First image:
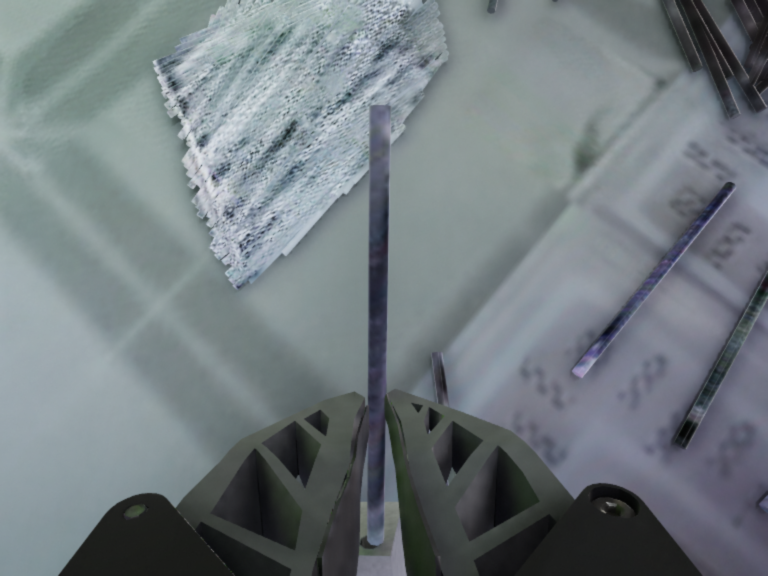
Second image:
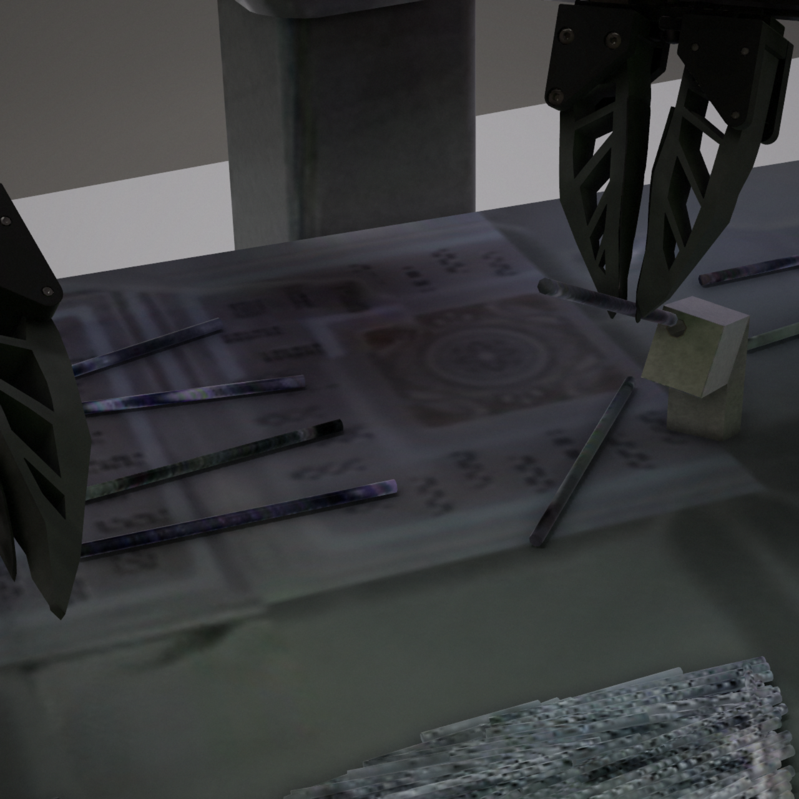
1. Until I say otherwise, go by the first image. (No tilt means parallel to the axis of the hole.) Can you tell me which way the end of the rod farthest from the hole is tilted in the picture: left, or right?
Right
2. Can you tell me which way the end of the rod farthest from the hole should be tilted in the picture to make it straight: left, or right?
Left
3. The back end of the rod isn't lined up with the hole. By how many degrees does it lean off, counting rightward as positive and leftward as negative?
+5.6°
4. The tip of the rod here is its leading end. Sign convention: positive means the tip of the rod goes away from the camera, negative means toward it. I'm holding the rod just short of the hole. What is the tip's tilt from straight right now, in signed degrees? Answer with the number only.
9.2
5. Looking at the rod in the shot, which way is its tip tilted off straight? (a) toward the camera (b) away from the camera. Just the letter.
b
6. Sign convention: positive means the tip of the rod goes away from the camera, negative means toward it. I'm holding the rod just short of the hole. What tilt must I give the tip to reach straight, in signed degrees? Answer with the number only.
-9.2
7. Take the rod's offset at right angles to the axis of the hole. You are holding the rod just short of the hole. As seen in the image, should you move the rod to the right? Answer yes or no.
No
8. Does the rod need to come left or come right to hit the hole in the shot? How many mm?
Left, 1.4 mm
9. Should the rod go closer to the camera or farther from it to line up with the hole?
Farther
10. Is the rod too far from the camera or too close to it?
Too close to the camera, by 3.0 mm.
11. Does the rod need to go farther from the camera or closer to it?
Farther from the camera, by 3.0 mm.
